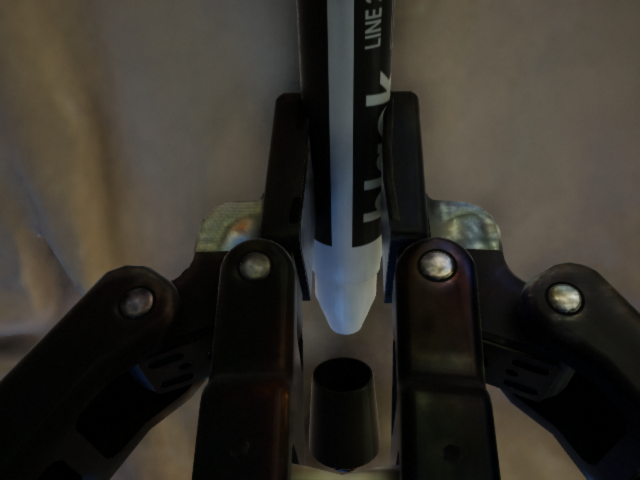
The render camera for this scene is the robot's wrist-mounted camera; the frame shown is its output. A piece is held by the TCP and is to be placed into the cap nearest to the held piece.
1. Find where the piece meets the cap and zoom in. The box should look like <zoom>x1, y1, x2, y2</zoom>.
<zoom>190, 70, 520, 400</zoom>
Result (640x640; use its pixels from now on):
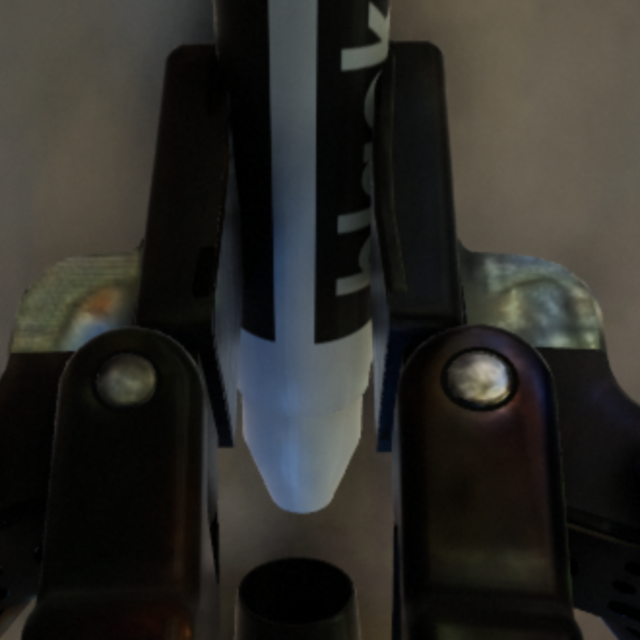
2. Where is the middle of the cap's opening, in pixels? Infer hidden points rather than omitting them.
(296, 590)
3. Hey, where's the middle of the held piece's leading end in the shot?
(301, 491)
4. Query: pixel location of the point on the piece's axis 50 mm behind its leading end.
(301, 129)
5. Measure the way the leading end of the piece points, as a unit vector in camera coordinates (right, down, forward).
[0.02, 0.83, 0.56]
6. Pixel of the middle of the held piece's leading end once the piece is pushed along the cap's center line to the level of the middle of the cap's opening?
(304, 593)
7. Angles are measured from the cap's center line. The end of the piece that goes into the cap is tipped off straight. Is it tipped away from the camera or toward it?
away
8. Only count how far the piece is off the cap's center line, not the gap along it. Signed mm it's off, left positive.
-1.0 mm
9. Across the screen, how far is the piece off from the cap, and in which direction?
1.0 mm to the right
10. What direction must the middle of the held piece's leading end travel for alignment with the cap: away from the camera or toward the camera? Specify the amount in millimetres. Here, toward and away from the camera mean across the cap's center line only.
away, 0.7 mm
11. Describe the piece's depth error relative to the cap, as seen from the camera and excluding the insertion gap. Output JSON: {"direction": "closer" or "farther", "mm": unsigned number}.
{"direction": "closer", "mm": 0.7}
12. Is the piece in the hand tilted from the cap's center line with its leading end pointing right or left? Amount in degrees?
left, 1°
